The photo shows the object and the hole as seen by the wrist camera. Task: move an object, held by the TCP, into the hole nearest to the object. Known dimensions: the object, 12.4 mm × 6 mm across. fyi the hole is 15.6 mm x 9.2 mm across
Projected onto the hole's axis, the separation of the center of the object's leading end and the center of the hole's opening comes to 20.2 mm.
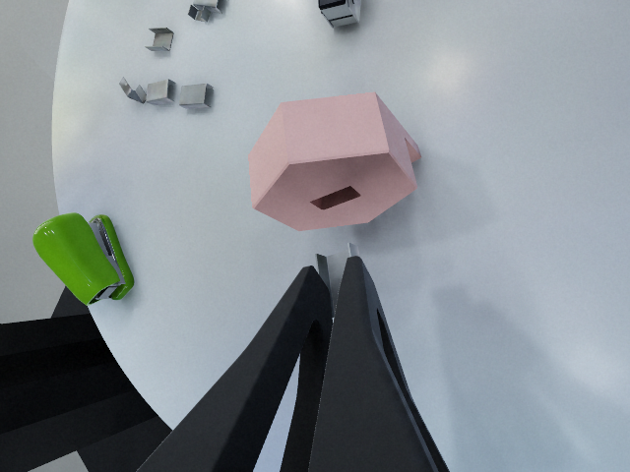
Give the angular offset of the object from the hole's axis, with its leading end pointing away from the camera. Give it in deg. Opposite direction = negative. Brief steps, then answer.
If it were straight, the object would be seen about 71° from end-on
It's seen about 72° from end-on
Its rear end leans 72 - 71 = 1° away from the camera, so its leading end points towards the camera
Answer: -1

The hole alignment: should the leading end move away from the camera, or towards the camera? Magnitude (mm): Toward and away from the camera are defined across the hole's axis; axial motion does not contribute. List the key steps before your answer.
Leading end at (336, 250), hole at (335, 198)
Gap along the axis ≈ 20.2 mm
Pushed straight in, it lands at (327, 192)
Its miss has a component of 7.3 px towards the camera
Scale that way ≈ 1.39 px/mm
Offset = 7.3 / 1.39 = 5.3 mm
Answer: Away, 5.3 mm

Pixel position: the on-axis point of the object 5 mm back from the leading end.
(339, 265)

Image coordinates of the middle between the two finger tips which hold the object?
(337, 273)

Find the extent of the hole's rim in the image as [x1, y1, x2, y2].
[309, 185, 361, 210]

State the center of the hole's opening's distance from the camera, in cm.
12.7 cm

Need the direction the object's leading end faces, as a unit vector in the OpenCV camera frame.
[-0.12, -0.93, 0.35]

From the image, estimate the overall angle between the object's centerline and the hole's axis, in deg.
2°
